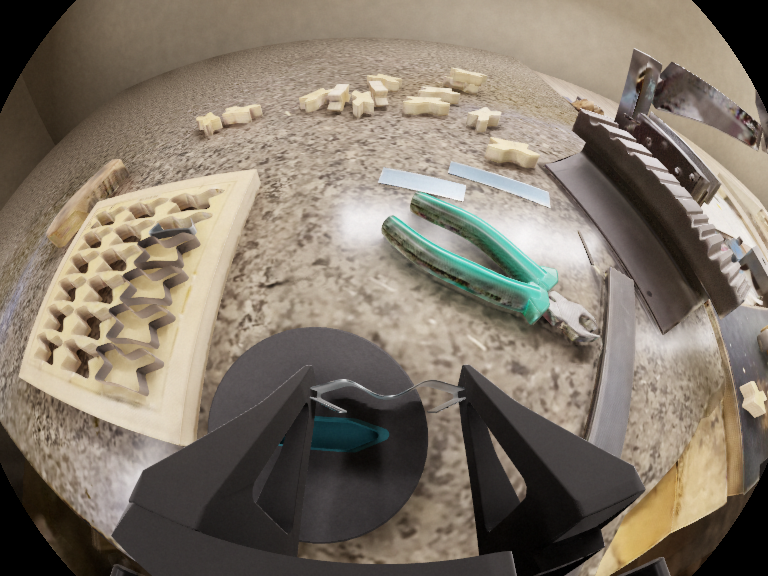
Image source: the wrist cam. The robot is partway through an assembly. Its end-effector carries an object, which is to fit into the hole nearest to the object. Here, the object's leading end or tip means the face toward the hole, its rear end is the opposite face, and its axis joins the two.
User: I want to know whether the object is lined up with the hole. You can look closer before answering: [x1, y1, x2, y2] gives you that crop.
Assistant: [170, 126, 620, 576]
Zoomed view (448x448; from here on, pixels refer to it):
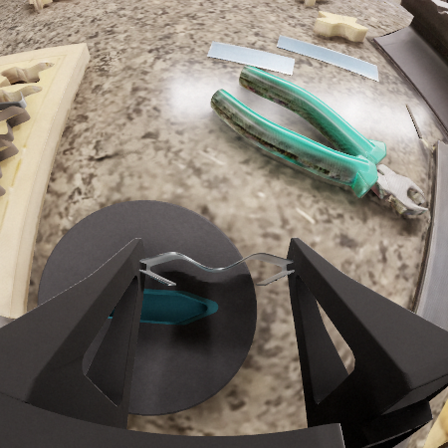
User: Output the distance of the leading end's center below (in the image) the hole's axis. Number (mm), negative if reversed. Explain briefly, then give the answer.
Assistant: Leading end at [216, 272], hole at [138, 305]
Gap along the axis ≈ 4.1 mm
Pushed straight in, it lands at [215, 273]
Its miss has a component of 34.6 px up in the image
Scale that way ≈ 2.14 px/mm
Offset = 34.6 / 2.14 = 16.2 mm
So: -16.2
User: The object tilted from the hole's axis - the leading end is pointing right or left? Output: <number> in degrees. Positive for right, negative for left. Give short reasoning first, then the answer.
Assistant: Leading end at [216, 272]
20 mm back along its center line: [216, 270]
If it were straight, that would be at [218, 262]
The difference has a component of 1.5 px left
At about 2.66 px/mm, that's 1.5 / 2.66 = 0.6 mm
Its rear end leans asin(0.6 / 20) = 2° that way, so its leading end points right
So: 2
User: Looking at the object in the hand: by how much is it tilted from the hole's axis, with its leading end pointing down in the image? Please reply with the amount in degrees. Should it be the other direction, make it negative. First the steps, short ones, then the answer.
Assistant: Leading end at [216, 272]
20 mm back along its center line: [216, 270]
If it were straight, that would be at [218, 262]
The difference has a component of 7.4 px down in the image
At about 2.55 px/mm, that's 7.4 / 2.55 = 2.9 mm
Its rear end leans asin(2.9 / 20) = 8° that way, so its leading end points up in the image
So: -8
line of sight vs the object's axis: 2°
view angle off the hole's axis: 13°
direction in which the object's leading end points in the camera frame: [0.00, 0.41, 0.91]
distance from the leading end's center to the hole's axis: 38.2 mm
